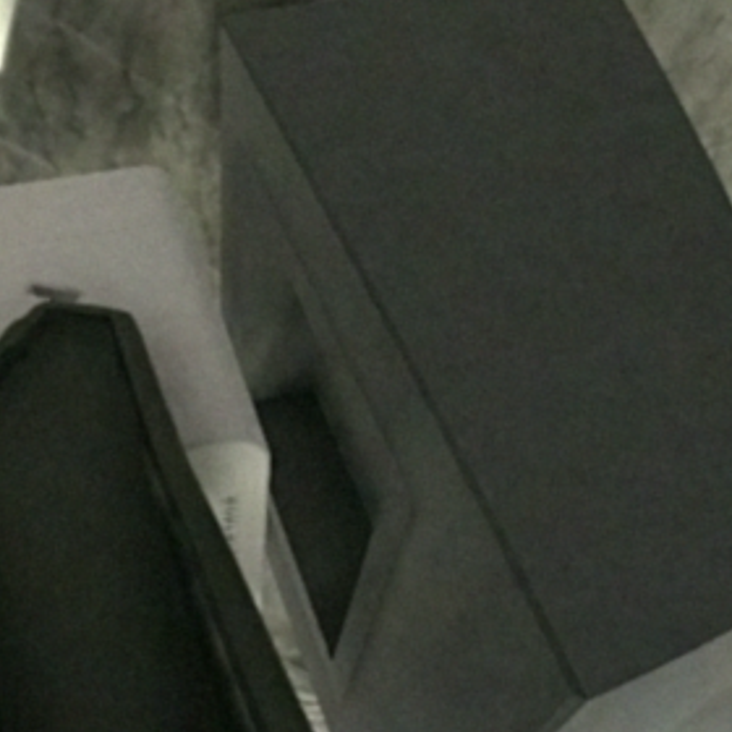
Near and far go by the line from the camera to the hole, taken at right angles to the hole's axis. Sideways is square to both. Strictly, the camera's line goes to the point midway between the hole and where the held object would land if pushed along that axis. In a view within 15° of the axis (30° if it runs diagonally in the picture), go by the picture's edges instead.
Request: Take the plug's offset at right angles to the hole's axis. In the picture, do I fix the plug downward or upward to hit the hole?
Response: Fix it downward in the picture.
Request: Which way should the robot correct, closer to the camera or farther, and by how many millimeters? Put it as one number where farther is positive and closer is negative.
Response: +4.9 mm
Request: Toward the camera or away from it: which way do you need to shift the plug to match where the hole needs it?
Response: Away
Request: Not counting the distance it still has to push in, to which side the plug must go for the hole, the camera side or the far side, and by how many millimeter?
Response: To the far side, 4.9 mm.
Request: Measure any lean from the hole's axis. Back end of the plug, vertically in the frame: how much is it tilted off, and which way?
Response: 2°, up
